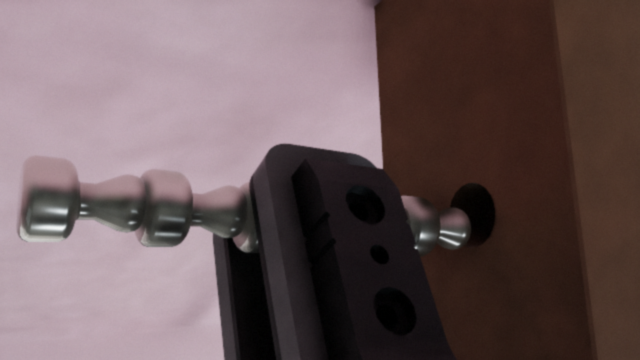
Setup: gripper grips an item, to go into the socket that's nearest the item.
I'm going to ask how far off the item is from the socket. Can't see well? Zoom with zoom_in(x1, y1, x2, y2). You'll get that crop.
zoom_in(380, 140, 540, 300)
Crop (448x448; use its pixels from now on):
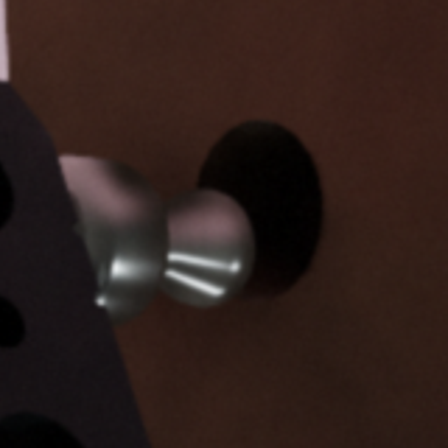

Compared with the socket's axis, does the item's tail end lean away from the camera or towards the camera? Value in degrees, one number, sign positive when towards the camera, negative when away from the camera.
2

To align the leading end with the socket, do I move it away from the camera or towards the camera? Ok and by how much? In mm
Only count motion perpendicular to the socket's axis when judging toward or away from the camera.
Away, 1.9 mm

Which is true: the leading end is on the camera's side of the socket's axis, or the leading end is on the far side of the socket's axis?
Camera's side

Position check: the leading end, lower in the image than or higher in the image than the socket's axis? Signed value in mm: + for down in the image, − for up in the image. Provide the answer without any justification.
3.0

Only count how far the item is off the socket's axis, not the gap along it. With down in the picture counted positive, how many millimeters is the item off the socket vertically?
3.0 mm
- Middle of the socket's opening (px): [255, 210]
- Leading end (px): [222, 248]
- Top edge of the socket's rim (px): [257, 119]
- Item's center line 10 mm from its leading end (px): [119, 243]
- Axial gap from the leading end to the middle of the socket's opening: 4.9 mm
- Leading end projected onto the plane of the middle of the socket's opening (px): [271, 250]
